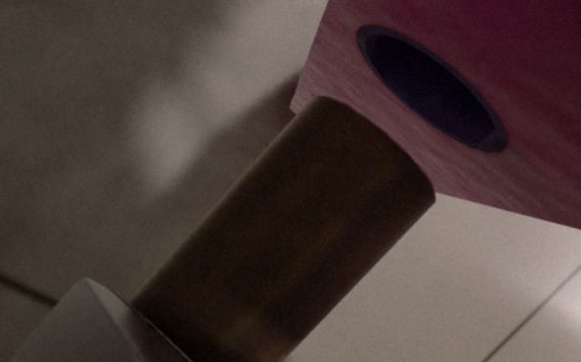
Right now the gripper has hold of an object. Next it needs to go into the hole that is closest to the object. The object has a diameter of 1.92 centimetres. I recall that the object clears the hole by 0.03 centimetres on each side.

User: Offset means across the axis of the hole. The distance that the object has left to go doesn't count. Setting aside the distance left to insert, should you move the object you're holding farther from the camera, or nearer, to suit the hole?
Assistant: Farther
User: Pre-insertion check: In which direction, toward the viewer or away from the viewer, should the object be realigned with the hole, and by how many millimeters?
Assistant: Away from the viewer, 2.5 mm
